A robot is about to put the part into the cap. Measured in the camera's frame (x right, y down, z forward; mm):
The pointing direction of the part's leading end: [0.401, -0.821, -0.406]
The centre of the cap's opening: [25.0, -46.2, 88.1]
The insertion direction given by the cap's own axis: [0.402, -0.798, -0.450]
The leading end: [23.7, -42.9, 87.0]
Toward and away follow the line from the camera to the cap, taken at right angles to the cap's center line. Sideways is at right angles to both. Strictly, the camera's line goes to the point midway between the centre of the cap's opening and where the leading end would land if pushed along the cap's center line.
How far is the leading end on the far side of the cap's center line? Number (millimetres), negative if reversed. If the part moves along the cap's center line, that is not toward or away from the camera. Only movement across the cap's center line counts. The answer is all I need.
-3
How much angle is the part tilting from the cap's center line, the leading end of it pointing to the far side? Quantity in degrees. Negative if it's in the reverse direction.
+3
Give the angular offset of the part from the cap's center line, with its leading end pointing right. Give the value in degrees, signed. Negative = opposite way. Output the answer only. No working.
-1
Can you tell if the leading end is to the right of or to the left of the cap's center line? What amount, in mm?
0 mm
